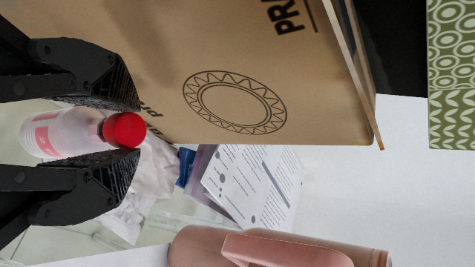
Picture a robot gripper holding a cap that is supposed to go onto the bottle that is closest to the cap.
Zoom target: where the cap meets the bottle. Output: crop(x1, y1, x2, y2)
crop(40, 80, 140, 180)
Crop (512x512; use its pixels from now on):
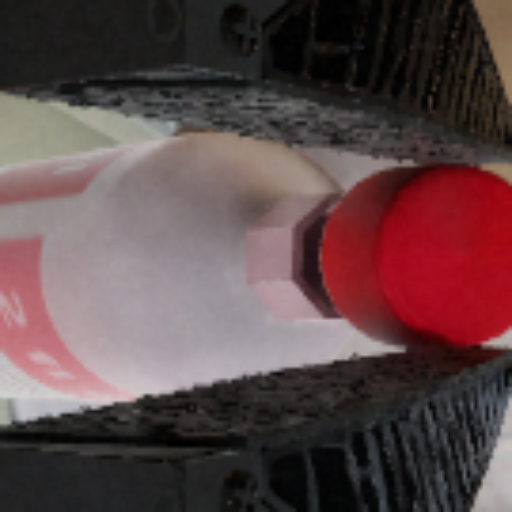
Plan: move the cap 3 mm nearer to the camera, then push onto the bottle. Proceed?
Not yet. That move goes the wrong way. Tilt the cap's back end 6.1° further from the camera, pivoting on its leading end. Move the cap 3 mm further from the camera. Then push it straight on.
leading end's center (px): [406, 257]
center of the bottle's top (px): [353, 257]
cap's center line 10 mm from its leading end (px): [445, 256]
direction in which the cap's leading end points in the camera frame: [-0.77, 0.01, 0.63]
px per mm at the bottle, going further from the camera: 6.6
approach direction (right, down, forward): [-0.83, 0.03, 0.55]
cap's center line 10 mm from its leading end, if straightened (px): [453, 254]
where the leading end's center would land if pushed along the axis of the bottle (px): [332, 262]
